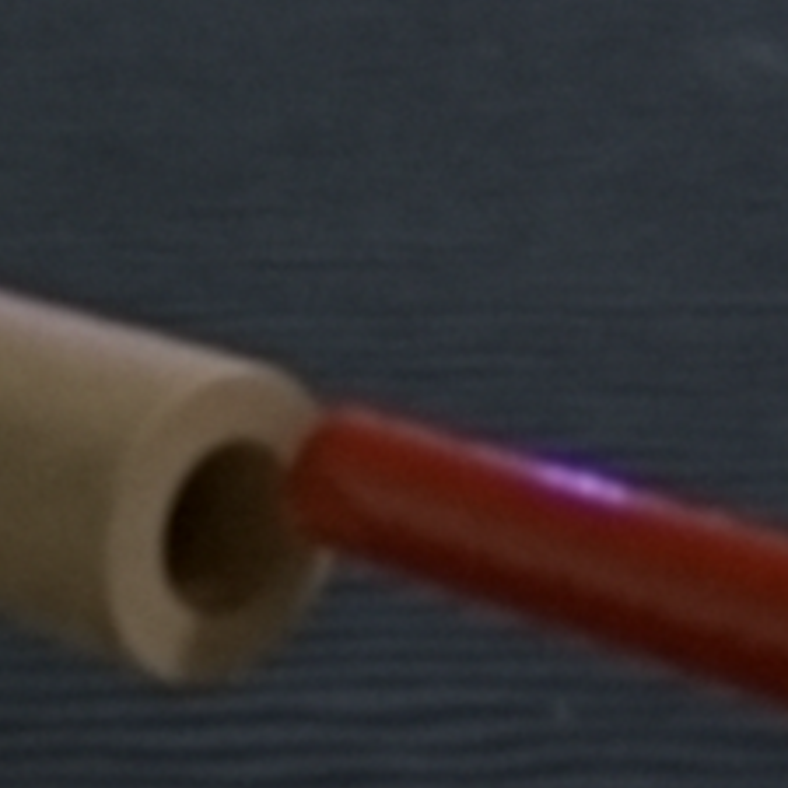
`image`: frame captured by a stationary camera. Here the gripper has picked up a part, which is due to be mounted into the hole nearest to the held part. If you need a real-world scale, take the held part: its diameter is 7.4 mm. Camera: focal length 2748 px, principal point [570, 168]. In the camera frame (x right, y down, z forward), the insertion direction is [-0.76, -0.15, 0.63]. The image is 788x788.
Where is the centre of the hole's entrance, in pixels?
[229, 527]

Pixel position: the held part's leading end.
[334, 479]

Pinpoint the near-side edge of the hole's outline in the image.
[166, 508]

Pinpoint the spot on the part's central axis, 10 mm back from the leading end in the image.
[480, 525]

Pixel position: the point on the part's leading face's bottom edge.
[311, 549]

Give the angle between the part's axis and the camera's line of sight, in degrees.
48

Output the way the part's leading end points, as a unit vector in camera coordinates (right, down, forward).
[-0.77, -0.16, 0.62]

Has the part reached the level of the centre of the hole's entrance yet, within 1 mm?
no

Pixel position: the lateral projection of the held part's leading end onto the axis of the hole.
[265, 539]

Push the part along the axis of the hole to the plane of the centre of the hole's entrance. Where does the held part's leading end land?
[299, 468]

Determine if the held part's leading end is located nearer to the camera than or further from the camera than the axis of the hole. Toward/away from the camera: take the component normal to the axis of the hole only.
further

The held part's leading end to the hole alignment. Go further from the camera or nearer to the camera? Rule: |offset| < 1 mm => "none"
nearer
